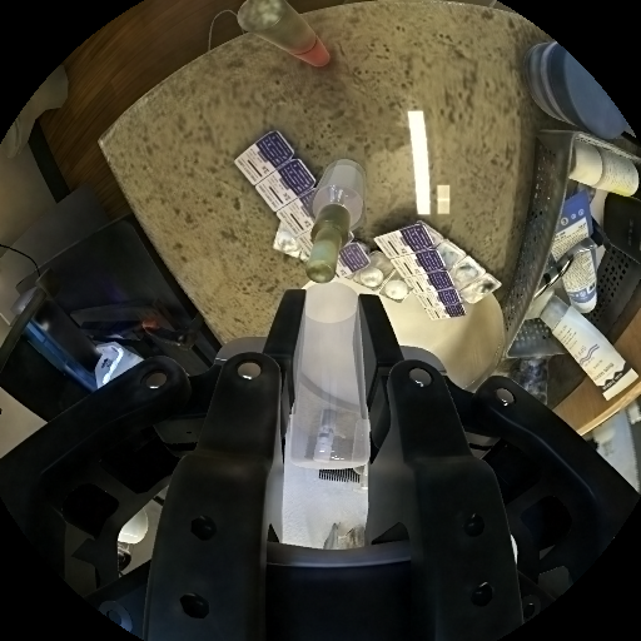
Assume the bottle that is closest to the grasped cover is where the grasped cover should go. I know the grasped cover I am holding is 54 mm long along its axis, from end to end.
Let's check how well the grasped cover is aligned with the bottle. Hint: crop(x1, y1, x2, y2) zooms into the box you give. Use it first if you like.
crop(230, 210, 460, 440)
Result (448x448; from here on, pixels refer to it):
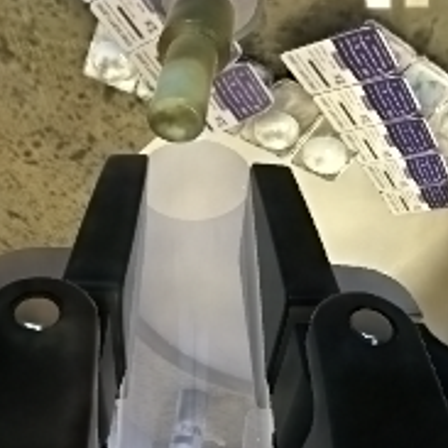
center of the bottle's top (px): [175, 123]
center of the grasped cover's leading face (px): [193, 182]
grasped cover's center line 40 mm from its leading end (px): [193, 395]
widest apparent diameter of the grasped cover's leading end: 116 px
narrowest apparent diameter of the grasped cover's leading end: 81 px
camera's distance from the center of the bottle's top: 9.9 cm
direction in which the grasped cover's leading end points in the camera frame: [0.02, -0.76, 0.65]
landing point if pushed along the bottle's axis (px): [203, 134]
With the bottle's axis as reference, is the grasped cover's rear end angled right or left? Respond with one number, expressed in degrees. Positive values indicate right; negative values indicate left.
+8
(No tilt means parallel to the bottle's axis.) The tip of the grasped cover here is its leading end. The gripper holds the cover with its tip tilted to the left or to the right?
The tip is tilted to the left.
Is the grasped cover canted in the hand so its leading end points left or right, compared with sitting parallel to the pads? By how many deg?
left, 1 deg
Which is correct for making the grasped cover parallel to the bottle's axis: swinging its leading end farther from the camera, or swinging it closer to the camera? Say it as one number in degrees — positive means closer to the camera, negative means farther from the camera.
+1
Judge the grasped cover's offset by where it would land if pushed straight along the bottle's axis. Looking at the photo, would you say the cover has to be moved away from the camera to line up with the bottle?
No
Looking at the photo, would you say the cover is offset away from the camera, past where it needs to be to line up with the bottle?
Yes
